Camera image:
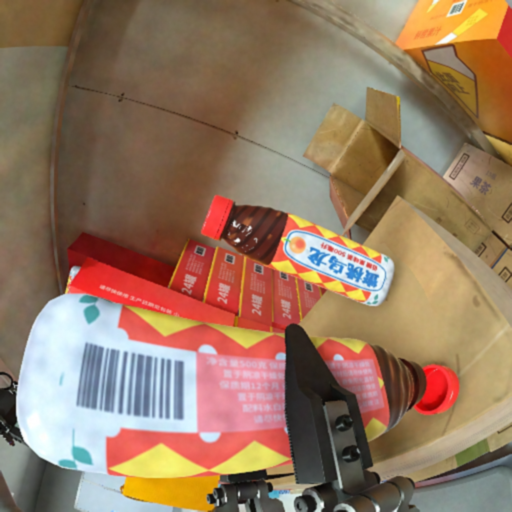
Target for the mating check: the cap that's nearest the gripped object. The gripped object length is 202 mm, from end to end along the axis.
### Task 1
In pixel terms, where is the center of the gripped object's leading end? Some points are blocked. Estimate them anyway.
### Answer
(405, 384)
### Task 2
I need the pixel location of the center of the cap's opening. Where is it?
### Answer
(429, 389)
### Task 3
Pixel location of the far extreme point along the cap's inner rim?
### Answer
(412, 388)
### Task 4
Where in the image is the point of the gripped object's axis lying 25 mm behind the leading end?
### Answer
(385, 388)
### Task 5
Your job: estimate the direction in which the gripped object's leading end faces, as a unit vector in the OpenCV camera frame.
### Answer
[0.89, 0.22, 0.39]
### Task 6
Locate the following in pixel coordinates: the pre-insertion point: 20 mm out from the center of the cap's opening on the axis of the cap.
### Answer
(415, 388)
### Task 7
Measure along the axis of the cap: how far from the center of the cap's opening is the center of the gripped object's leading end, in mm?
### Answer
31.8 mm
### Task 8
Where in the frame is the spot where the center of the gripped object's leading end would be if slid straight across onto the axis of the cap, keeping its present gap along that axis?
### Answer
(405, 388)
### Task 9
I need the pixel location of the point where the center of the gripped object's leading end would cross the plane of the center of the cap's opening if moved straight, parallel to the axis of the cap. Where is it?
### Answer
(429, 385)
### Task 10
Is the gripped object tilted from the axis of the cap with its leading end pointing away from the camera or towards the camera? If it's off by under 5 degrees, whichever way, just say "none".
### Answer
Away
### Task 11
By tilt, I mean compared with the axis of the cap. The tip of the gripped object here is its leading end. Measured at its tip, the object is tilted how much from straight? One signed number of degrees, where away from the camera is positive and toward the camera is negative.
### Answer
+7.1°
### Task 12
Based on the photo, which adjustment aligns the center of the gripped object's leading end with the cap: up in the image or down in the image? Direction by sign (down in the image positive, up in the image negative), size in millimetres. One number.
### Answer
2.9
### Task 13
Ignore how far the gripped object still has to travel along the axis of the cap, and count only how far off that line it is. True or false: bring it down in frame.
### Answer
True
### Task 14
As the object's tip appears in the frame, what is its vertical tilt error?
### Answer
Tip tilted up
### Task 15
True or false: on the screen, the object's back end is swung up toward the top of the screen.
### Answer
False
